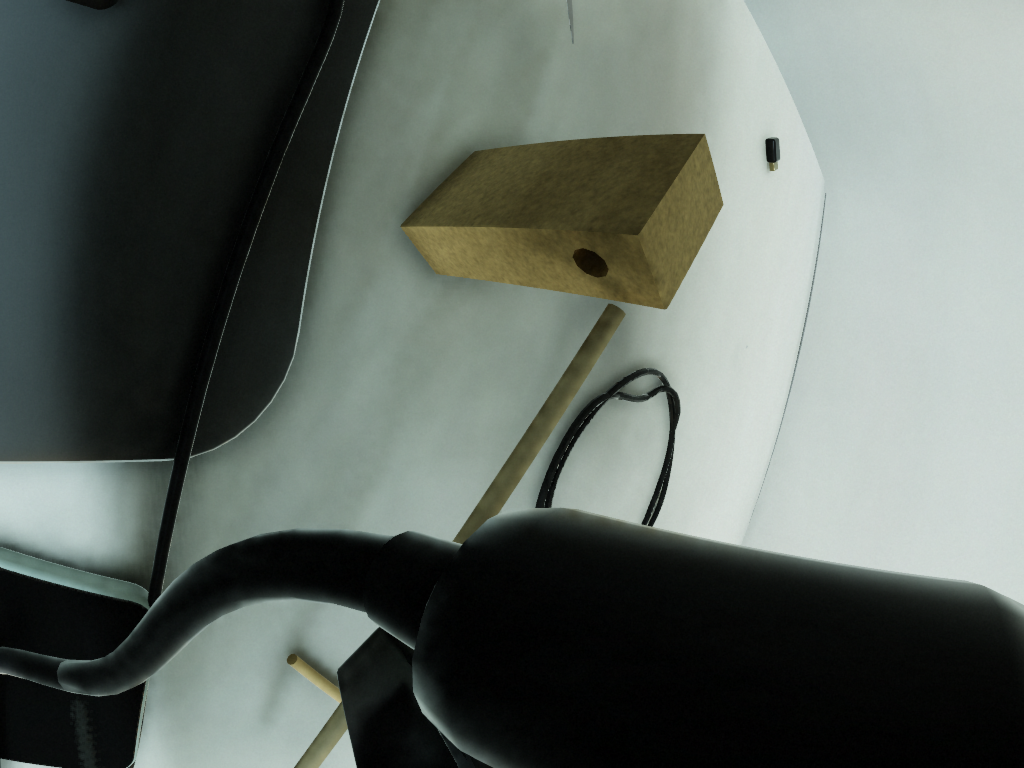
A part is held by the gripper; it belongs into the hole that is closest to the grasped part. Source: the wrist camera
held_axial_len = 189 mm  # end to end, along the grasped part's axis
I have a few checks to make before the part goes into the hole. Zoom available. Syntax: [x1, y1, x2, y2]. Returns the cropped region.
[530, 230, 780, 480]
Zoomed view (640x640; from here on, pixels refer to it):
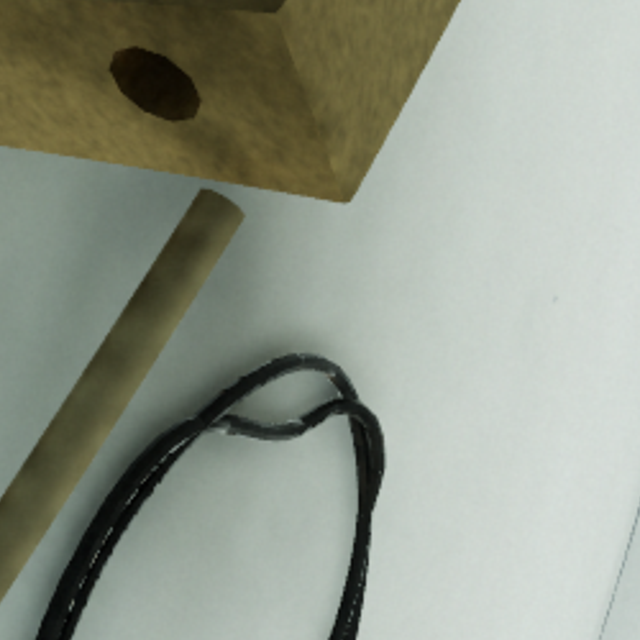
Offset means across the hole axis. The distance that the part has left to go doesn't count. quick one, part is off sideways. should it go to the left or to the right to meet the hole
to the left
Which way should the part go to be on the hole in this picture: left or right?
left
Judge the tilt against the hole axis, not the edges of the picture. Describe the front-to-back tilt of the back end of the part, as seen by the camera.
Leaning away from the camera
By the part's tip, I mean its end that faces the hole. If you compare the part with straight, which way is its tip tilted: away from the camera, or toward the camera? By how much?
Toward the camera, 15 degrees
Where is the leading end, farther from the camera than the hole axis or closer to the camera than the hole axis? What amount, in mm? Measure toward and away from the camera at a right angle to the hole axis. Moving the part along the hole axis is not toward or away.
farther, 3 mm
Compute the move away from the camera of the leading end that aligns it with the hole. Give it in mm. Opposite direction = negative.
-3
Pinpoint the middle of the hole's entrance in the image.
[154, 84]
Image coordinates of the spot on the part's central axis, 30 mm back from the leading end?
[20, 520]
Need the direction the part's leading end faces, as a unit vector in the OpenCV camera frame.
[0.55, -0.84, 0.04]
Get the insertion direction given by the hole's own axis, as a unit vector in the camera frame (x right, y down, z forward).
[0.55, -0.78, 0.30]
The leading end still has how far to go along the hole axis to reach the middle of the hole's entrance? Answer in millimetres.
4 mm
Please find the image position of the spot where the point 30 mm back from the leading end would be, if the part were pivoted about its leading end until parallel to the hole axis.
[25, 508]
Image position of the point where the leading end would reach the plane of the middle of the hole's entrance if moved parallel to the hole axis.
[242, 172]
